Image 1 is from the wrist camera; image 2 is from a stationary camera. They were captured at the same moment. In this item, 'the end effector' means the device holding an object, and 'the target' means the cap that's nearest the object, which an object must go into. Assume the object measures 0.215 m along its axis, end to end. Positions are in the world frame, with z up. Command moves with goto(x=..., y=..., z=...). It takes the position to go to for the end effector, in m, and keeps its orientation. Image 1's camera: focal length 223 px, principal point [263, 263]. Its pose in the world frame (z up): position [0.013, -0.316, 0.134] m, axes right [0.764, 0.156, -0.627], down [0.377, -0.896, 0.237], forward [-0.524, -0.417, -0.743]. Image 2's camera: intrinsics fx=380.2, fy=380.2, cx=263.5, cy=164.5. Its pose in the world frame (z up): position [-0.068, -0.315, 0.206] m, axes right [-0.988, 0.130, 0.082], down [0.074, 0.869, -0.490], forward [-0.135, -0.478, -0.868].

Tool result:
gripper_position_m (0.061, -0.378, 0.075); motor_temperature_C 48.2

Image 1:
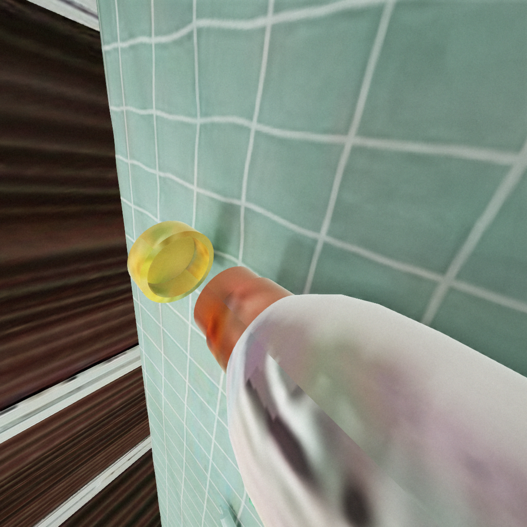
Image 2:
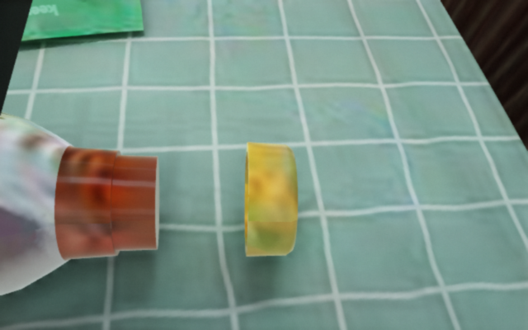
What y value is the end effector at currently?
-0.378
